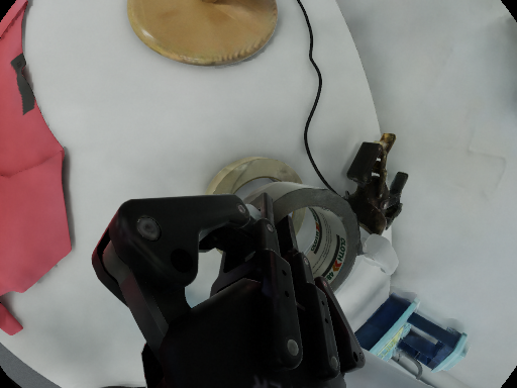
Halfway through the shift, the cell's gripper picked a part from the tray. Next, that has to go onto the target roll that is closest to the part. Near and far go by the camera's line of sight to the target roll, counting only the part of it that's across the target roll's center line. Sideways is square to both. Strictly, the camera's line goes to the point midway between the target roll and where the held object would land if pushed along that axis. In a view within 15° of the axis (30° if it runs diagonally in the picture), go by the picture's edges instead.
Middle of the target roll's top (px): x=262, y=214
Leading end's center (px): x=280, y=236
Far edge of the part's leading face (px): x=314, y=260
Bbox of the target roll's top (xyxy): [206, 158, 306, 264]
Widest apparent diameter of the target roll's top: 112 px
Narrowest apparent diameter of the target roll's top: 93 px
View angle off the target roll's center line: 34°
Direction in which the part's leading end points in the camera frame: [-0.30, -0.14, 0.94]
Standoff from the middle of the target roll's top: 34 mm
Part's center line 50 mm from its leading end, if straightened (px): x=314, y=262
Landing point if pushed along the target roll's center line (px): x=263, y=224
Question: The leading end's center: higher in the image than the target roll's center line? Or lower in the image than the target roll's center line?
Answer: Lower
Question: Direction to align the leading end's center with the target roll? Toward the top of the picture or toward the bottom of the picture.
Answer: Up
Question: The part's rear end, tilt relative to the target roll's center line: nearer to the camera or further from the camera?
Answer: Nearer
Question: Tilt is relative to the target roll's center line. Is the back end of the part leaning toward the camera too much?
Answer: Yes
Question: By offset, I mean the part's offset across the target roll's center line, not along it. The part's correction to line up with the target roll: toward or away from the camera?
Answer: Toward
